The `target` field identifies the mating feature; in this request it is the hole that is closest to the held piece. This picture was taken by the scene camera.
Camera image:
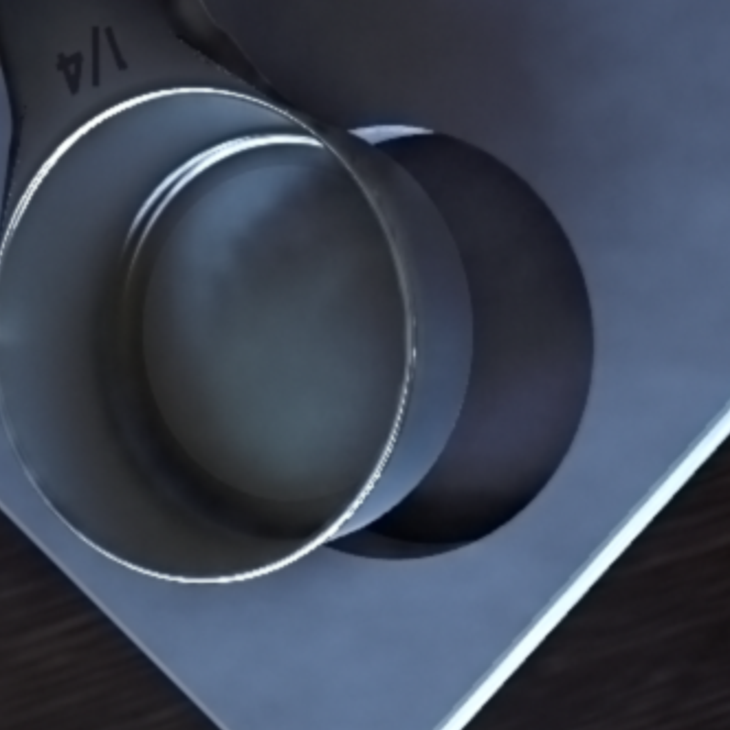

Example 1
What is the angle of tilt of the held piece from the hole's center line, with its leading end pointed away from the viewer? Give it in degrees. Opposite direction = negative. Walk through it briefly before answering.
Leading end at [286, 335]
20 mm back along its center line: [210, 337]
If it were straight, that would be at [220, 340]
The difference has a component of 10.5 px away from the viewer
At about 7.36 px/mm, that's 10.5 / 7.36 = 1.4 mm
Its back end leans asin(1.4 / 20) = 4° that way, so its leading end points toward the viewer
=> -4
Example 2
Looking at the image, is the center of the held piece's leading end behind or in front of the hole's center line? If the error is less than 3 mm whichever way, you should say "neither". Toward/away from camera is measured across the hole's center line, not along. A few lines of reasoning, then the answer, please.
Leading end at [286, 335], hole at [384, 347]
Gap along the axis ≈ 10.3 mm
Pushed straight in, it lands at [317, 332]
Its miss has a component of 66.4 px away from the viewer
Scale that way ≈ 6.87 px/mm
Offset = 66.4 / 6.87 = 9.7 mm
=> Behind
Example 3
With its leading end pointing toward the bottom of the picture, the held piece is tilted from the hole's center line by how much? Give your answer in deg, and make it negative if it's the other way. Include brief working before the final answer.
Leading end at [286, 335]
20 mm back along its center line: [210, 337]
If it were straight, that would be at [220, 340]
The difference has a component of 4.9 px toward the top of the picture
At about 8.27 px/mm, that's 4.9 / 8.27 = 0.6 mm
Its back end leans asin(0.6 / 20) = 2° that way, so its leading end points toward the bottom of the picture
=> 2
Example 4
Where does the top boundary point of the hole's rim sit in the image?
[365, 127]
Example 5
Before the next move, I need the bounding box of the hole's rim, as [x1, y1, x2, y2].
[193, 127, 592, 559]
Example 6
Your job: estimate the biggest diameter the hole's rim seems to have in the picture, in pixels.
434 px
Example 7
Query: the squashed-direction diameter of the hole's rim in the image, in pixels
399 px
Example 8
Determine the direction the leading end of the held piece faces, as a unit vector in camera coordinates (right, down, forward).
[0.45, -0.15, 0.88]
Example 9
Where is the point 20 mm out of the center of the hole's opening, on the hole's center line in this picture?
[327, 353]
